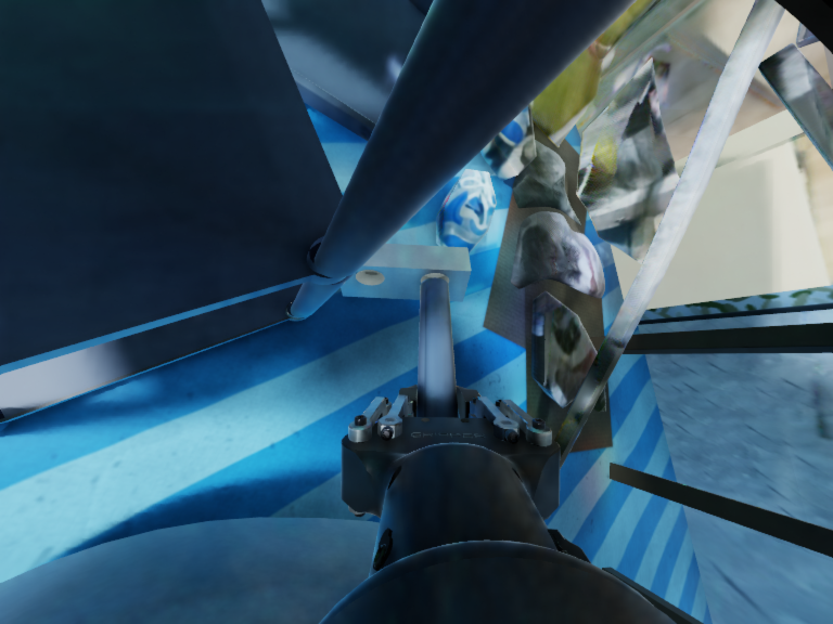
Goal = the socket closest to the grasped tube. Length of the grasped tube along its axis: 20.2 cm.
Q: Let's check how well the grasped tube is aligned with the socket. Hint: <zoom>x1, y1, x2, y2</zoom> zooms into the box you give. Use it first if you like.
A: <zoom>350, 230, 510, 390</zoom>
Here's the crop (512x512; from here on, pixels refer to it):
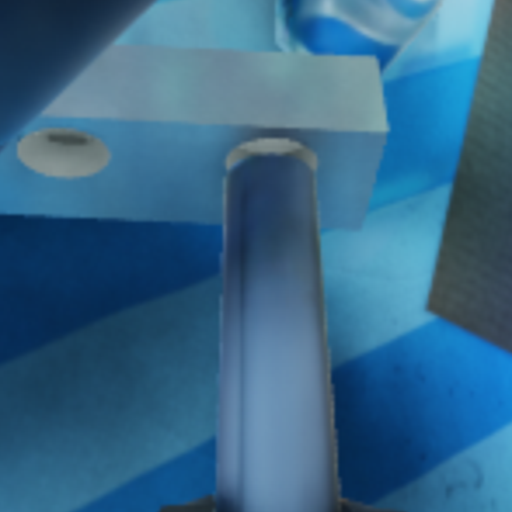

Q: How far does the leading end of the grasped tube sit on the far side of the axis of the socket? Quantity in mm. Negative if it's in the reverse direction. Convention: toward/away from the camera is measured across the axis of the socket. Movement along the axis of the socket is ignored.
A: 0

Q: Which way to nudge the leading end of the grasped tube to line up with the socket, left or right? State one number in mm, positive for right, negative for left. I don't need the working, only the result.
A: 1

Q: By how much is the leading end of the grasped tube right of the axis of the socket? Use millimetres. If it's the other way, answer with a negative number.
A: -1

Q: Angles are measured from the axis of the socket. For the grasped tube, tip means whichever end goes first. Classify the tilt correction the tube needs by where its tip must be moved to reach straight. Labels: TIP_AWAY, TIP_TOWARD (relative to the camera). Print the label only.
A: TIP_TOWARD

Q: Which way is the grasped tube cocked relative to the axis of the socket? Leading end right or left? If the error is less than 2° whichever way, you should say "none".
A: none

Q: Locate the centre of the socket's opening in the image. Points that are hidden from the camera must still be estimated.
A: (271, 163)

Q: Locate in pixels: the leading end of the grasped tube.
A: (270, 178)

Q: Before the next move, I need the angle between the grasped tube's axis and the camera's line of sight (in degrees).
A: 40

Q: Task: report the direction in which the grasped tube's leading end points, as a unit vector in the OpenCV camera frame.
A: [0.03, -0.72, 0.70]

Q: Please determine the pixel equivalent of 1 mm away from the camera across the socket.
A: 1.9

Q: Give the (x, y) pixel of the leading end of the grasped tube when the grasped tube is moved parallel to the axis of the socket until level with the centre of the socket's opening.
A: (269, 163)

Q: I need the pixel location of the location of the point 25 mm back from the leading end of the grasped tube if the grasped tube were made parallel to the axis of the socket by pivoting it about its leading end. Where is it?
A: (271, 228)
